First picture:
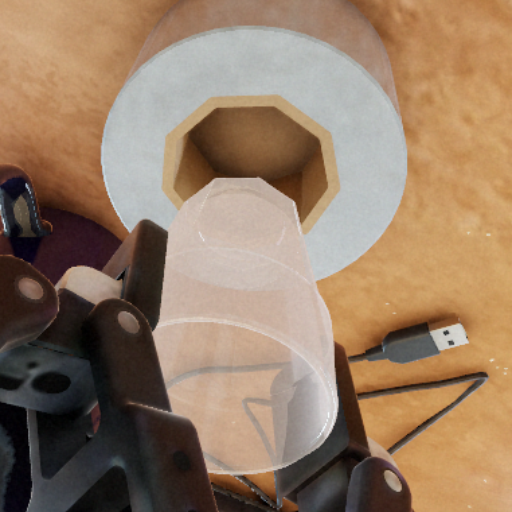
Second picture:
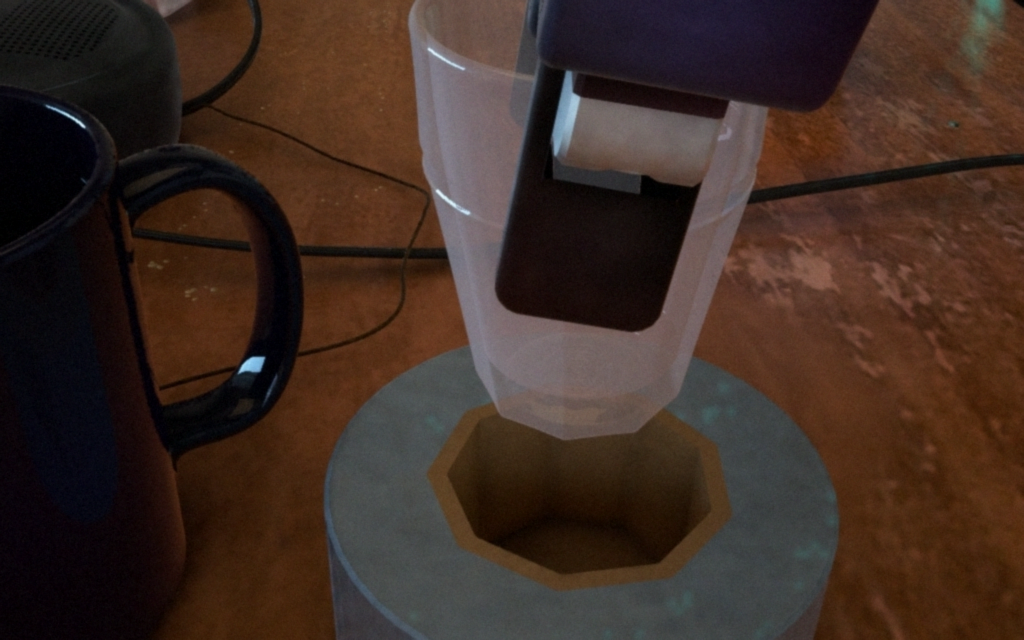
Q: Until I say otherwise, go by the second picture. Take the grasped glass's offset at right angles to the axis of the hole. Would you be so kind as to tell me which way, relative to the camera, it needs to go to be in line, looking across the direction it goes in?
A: Away from the camera

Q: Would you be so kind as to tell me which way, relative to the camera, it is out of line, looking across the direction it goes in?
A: Toward the camera

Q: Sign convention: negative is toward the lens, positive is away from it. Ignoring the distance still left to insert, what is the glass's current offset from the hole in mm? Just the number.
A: -1

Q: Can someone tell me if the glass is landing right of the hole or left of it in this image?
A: It's landing left of it.
